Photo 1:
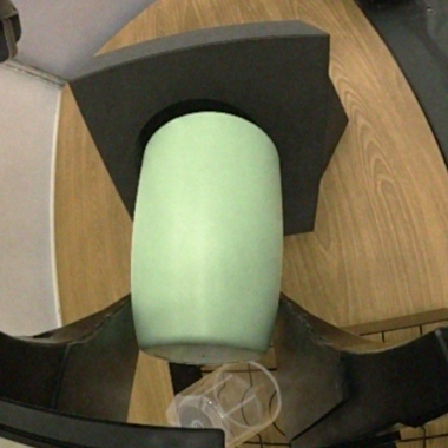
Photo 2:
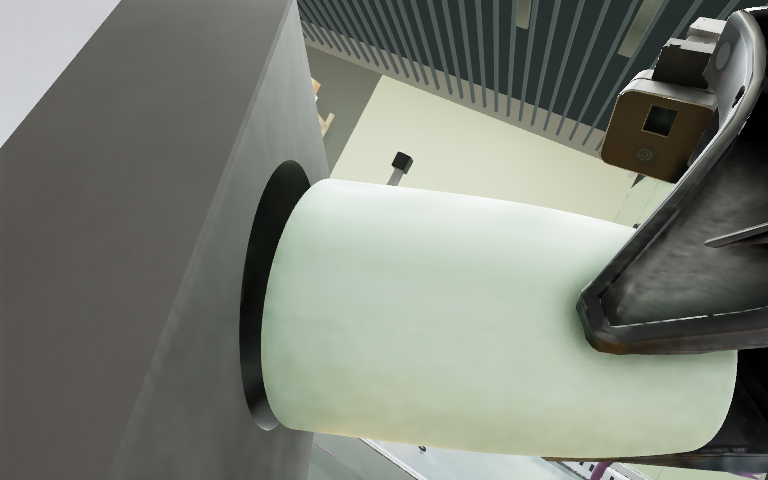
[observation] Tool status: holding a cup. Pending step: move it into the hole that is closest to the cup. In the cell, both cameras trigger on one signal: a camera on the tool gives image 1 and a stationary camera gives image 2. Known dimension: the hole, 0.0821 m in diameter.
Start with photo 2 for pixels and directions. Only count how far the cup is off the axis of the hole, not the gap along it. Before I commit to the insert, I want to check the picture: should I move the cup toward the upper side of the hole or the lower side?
Move it toward the upper side in the picture.
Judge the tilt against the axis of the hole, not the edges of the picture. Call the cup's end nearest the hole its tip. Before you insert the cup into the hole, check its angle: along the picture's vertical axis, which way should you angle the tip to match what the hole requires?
Down
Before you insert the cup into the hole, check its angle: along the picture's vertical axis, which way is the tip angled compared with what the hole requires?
Up
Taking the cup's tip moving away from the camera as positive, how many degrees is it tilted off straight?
10°
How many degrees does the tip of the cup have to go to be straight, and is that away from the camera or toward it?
10°, toward the camera
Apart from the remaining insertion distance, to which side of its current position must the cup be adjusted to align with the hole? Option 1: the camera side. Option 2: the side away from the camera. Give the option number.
1
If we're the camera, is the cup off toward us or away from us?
away from us
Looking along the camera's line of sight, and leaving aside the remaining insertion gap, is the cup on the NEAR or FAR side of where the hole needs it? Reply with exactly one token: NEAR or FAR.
FAR
